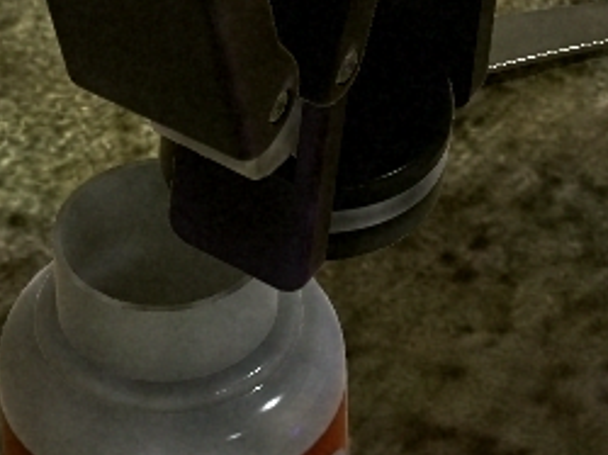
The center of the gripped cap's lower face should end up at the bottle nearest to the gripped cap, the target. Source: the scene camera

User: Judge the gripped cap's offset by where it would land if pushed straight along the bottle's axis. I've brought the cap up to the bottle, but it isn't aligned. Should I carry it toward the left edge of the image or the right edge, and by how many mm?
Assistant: The left edge, 19.8 mm
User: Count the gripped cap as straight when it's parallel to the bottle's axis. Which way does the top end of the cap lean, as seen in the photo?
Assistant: Right
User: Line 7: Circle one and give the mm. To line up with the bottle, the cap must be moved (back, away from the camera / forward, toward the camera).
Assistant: Forward, toward the camera, 1.3 mm
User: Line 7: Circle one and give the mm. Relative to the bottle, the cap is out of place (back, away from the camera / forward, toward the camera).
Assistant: Back, away from the camera, 1.3 mm
